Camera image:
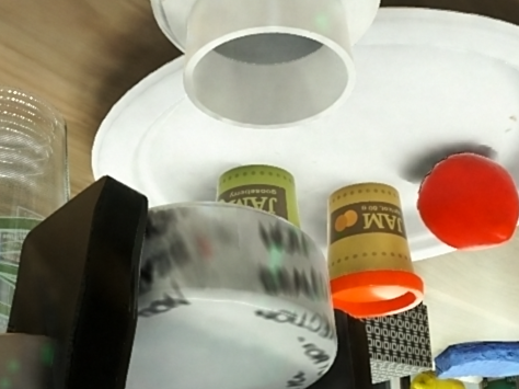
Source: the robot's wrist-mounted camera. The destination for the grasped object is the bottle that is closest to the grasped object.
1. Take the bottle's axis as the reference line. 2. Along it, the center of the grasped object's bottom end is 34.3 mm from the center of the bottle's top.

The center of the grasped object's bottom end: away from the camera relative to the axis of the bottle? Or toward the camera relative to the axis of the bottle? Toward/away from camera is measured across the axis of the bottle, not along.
away

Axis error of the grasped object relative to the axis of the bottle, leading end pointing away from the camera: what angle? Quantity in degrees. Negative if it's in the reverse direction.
13

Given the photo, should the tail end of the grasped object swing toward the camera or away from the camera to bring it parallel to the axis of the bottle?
away

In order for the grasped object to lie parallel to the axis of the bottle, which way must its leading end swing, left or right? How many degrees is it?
right, 1 degree

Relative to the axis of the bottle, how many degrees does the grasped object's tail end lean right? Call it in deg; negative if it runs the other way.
1

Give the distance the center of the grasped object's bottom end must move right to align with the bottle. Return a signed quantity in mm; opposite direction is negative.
11

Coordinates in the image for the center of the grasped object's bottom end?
[204, 272]

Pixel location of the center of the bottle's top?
[269, 83]

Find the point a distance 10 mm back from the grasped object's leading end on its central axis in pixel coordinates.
[203, 327]

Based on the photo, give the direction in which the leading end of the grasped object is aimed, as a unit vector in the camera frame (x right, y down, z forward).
[0.01, -0.70, 0.72]

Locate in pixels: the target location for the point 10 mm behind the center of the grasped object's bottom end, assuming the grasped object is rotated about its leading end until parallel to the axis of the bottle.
[202, 332]

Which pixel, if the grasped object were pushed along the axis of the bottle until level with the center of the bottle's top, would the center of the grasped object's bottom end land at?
[208, 94]
